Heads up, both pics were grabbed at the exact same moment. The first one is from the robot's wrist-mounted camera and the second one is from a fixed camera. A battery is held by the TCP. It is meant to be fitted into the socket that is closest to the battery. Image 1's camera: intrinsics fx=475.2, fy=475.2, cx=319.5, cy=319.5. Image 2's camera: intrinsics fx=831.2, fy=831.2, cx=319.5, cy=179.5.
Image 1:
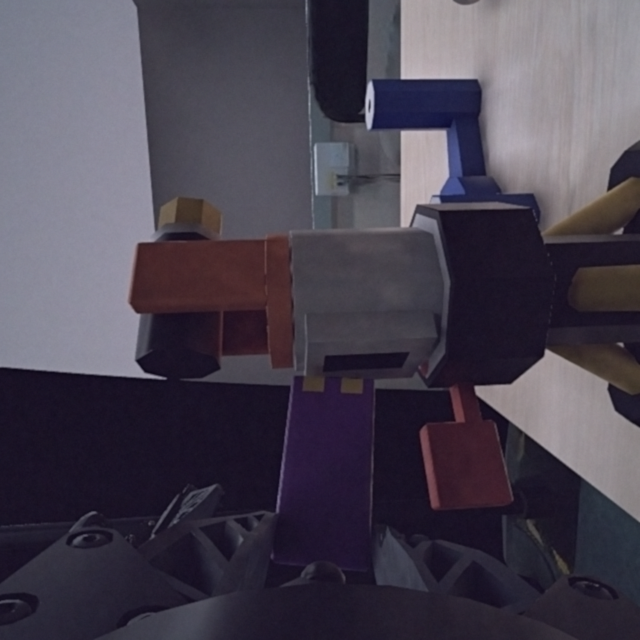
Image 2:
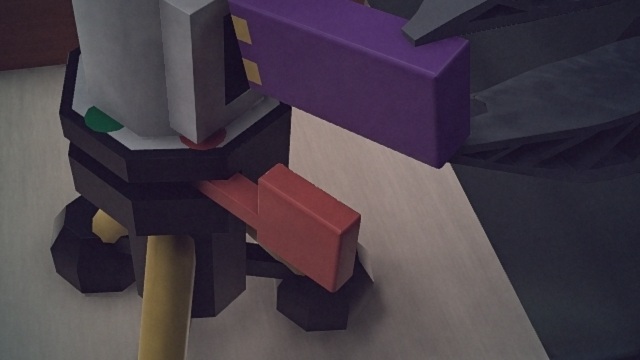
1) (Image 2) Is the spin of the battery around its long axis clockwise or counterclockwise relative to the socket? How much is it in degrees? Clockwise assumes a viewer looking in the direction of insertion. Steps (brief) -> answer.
Across its leading end, its midline runs from (236,46) to (272,15)
Matched to the socket, that would run from (235,43) to (273,18)
So it's rolled about 8° counterclockwise
Final answer: 8° counterclockwise
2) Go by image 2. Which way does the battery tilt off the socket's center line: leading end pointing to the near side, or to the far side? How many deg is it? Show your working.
If it were straight, the battery would be seen about 58° from end-on
It's seen about 53° from end-on
Its rear end leans 58 - 53 = 5° to the near side, so its leading end points to the far side
Final answer: 5° to the far side
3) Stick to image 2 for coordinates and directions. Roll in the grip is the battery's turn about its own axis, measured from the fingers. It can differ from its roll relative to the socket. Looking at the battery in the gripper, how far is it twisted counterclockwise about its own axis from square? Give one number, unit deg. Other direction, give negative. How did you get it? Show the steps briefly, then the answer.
Across its leading end, its midline runs from (236,46) to (272,15)
Square in the fingers, that would run from (235,43) to (273,18)
So it's rolled about 8° counterclockwise
Final answer: 8
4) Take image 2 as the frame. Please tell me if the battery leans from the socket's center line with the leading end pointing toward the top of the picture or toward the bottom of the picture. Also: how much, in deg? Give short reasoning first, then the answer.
Leading end at (254,30)
30 mm back along its center line: (370,75)
If it were straight, that would be at (368,94)
The difference has a component of 17.3 px toward the top of the picture
At about 5.17 px/mm, that's 17.3 / 5.17 = 3.3 mm
Its rear end leans asin(3.3 / 30) = 6° that way, so its leading end points toward the bottom of the picture
Final answer: 6° down
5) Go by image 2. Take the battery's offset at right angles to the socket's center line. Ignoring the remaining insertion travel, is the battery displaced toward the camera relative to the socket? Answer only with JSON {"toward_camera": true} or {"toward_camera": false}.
{"toward_camera": true}
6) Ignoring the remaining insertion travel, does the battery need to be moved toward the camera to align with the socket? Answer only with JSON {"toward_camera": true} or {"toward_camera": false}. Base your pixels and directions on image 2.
{"toward_camera": false}
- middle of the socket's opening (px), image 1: (365,362)
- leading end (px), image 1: (334,383)
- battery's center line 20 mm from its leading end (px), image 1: (329,450)
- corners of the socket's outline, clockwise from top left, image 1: (324,355), (411,351), (402,368), (322,372)
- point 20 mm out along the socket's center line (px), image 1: (373,428)
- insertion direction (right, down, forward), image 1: [-0.07, -0.89, 0.46]
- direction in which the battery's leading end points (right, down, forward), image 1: [0.08, -0.88, 0.47]
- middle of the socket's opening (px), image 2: (244,50)
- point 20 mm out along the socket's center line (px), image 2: (314,90)
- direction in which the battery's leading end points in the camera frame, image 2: [-0.79, -0.38, 0.49]
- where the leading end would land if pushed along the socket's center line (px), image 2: (236,20)
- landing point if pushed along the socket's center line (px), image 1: (333,366)
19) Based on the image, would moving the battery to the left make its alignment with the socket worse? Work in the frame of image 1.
Yes
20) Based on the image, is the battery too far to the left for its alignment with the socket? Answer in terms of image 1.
Yes
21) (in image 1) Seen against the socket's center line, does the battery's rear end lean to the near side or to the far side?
near side
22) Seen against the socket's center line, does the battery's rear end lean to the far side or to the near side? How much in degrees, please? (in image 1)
2° to the near side
